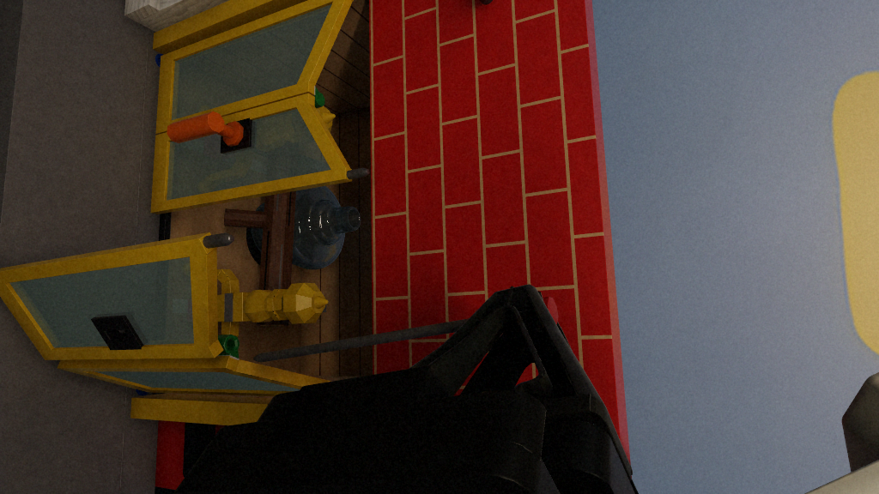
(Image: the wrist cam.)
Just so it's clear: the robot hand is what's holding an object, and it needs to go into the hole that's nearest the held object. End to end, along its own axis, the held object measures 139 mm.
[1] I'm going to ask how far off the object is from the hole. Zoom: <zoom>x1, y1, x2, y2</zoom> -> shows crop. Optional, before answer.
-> <zoom>190, 300, 320, 430</zoom>
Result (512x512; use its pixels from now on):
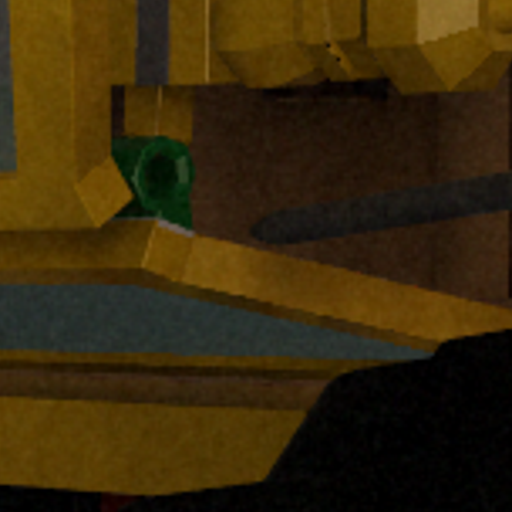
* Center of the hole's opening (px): (166, 175)
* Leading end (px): (254, 231)
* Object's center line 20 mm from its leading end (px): (381, 211)
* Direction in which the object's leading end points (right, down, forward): [-0.86, 0.21, 0.47]
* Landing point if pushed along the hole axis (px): (156, 232)
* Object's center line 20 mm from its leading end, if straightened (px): (388, 231)
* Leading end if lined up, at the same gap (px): (264, 173)
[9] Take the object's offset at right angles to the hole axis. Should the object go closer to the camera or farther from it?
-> Farther
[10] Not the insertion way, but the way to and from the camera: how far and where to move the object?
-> 1.0 mm farther from the camera
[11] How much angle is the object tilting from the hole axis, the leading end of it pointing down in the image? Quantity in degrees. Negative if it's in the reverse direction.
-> 6
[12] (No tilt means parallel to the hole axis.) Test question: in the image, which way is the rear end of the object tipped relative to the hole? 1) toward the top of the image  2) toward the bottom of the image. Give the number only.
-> 1
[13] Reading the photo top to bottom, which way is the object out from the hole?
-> Toward the bottom
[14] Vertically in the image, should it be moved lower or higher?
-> Higher
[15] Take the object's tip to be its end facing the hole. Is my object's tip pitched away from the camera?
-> Yes.
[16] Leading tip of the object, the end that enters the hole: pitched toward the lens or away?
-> Away
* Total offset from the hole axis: 6.5 mm
